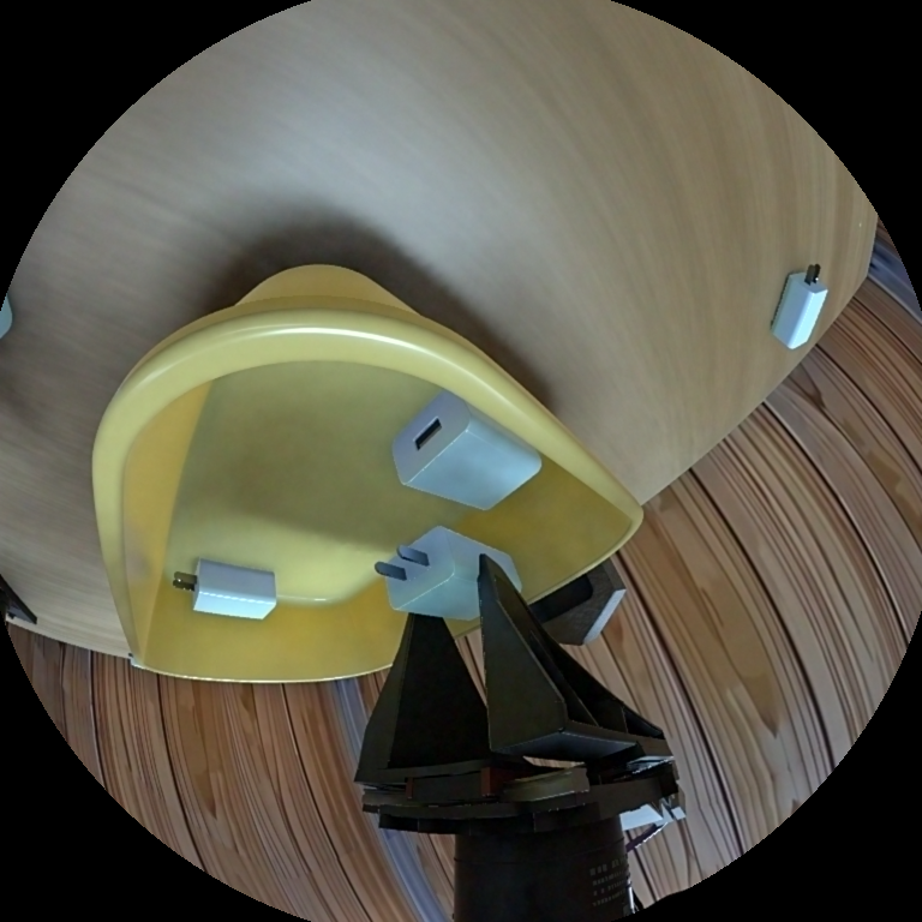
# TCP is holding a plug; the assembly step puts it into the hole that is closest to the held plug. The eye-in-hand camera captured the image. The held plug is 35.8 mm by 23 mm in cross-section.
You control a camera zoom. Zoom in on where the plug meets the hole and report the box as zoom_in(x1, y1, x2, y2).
zoom_in(330, 370, 650, 690)
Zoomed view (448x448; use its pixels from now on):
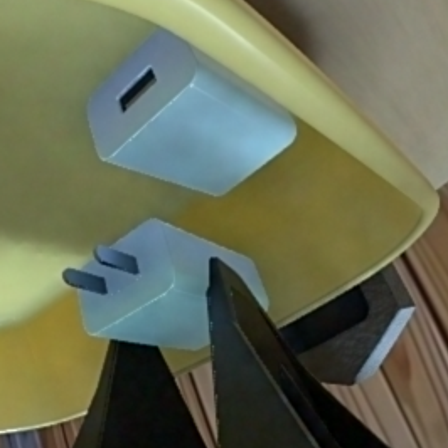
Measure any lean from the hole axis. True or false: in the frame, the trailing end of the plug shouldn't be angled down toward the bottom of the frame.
False
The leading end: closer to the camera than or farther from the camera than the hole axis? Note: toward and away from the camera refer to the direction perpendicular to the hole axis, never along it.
Farther
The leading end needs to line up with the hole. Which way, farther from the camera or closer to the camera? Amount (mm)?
Closer, 15.6 mm
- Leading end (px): x=219, y=304
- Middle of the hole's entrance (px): x=315, y=308
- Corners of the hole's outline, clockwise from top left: x=262, y=301, x=342, y=252, x=374, y=315, x=288, y=360
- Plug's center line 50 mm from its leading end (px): x=113, y=276
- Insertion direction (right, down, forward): [0.64, 0.29, 0.71]
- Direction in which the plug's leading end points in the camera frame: [0.62, 0.42, 0.66]
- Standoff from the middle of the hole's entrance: 44.9 mm
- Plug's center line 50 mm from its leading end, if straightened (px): x=109, y=302
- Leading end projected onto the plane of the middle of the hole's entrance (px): x=281, y=303
